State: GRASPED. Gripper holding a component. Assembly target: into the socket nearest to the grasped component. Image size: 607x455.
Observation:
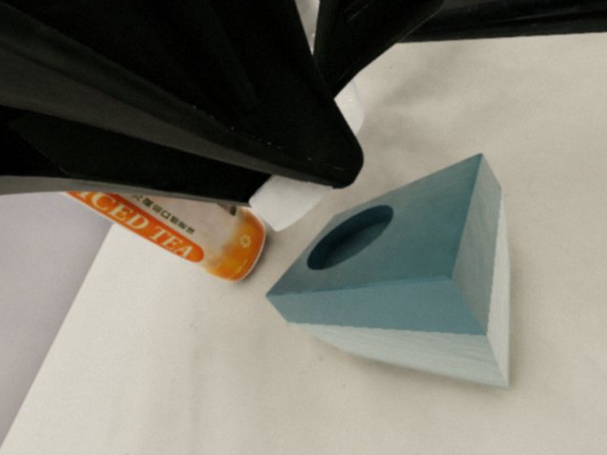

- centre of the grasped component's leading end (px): [308, 197]
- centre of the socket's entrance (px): [347, 235]
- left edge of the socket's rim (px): [306, 264]
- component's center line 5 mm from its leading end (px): [297, 186]
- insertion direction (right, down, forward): [0.59, 0.78, 0.20]
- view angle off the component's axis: 79 deg
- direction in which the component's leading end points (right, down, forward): [0.67, 0.69, 0.26]
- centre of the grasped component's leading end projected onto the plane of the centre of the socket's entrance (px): [341, 242]
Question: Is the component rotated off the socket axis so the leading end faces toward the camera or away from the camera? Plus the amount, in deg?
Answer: away, 5 deg
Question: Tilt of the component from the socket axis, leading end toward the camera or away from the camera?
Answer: away
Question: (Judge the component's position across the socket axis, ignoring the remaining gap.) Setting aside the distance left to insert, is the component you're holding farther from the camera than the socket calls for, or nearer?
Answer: Nearer
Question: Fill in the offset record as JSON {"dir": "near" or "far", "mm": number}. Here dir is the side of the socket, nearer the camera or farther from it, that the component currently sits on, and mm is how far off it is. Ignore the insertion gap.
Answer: {"dir": "near", "mm": 2}
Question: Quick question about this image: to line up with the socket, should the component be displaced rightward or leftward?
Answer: It should be displaced rightward.
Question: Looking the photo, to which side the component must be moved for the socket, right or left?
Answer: Right
